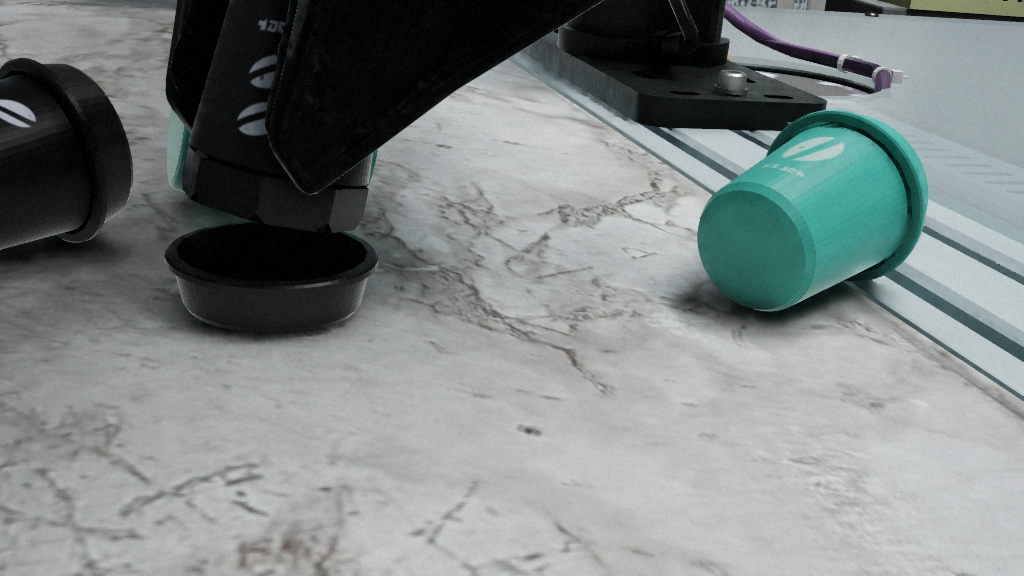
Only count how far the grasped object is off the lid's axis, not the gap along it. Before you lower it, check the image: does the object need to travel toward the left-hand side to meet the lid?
No

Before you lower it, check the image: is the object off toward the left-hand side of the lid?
Yes

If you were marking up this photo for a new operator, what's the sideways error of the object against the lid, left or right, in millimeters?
Left, 1 mm

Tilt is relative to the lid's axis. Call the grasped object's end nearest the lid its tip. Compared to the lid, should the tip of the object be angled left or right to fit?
Right.

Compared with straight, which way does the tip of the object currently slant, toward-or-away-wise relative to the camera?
Toward the camera
